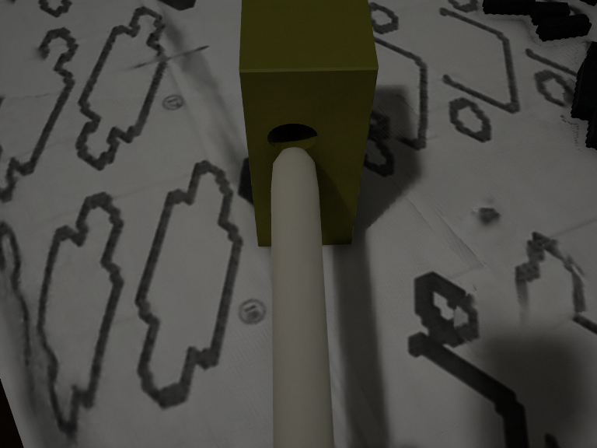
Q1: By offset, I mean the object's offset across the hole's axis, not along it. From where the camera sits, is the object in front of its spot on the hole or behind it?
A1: behind

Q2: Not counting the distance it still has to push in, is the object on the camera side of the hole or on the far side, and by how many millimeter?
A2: On the far side, 3 mm.

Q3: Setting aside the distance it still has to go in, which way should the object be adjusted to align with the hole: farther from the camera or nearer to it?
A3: Nearer
